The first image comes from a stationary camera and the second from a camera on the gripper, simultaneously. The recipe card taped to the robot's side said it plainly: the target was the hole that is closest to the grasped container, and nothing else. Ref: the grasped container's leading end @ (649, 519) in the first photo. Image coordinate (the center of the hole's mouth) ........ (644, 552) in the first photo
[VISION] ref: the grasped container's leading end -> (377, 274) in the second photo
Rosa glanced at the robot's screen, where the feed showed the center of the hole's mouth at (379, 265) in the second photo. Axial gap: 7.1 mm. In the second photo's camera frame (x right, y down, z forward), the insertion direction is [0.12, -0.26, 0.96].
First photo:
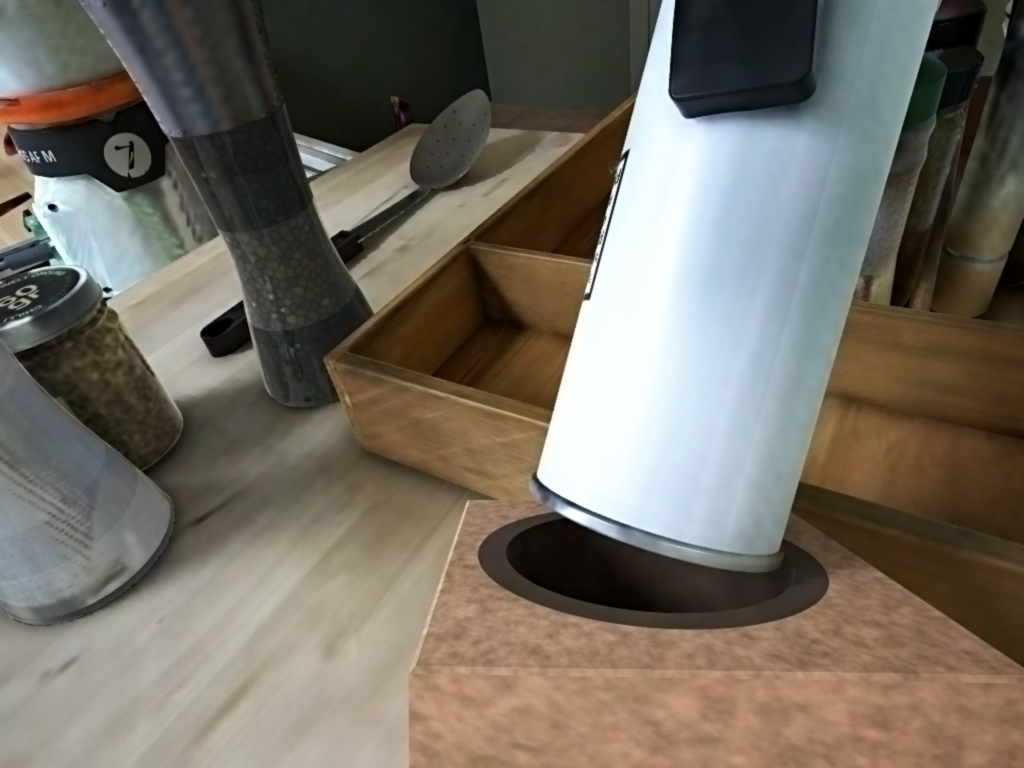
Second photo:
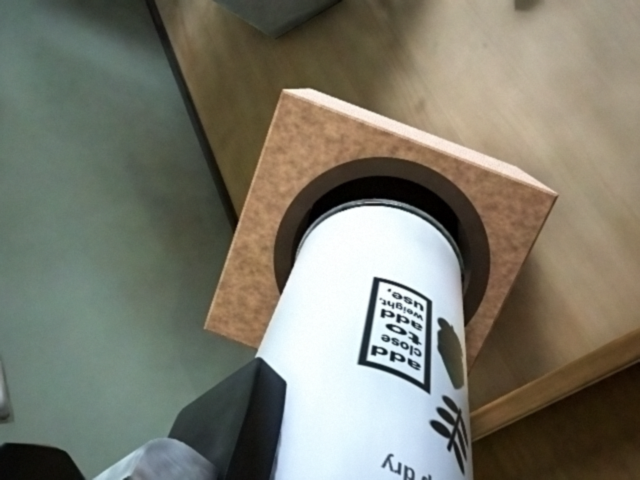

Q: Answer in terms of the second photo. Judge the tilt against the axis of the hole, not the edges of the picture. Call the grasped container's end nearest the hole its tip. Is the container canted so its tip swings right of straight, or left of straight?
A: Right

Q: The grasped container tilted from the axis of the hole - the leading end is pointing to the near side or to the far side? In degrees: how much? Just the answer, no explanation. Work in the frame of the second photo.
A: Near side, 14 deg

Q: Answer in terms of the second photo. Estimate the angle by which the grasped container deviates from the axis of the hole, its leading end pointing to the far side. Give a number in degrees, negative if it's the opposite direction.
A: -14

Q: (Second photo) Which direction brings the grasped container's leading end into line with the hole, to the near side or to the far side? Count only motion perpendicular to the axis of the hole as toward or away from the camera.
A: Near side

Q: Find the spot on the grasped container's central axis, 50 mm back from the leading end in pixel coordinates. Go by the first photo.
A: (715, 281)

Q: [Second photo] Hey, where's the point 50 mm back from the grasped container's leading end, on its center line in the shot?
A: (357, 390)

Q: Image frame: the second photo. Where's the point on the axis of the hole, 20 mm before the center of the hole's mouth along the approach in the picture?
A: (377, 286)

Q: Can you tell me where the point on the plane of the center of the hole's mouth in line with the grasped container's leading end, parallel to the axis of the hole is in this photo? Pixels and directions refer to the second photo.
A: (378, 267)

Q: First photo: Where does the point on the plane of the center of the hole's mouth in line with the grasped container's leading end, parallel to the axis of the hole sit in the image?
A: (648, 552)

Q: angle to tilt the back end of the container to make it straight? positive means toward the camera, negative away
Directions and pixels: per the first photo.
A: +4°

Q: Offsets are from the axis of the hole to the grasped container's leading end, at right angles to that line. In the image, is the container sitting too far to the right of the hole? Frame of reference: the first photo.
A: Yes
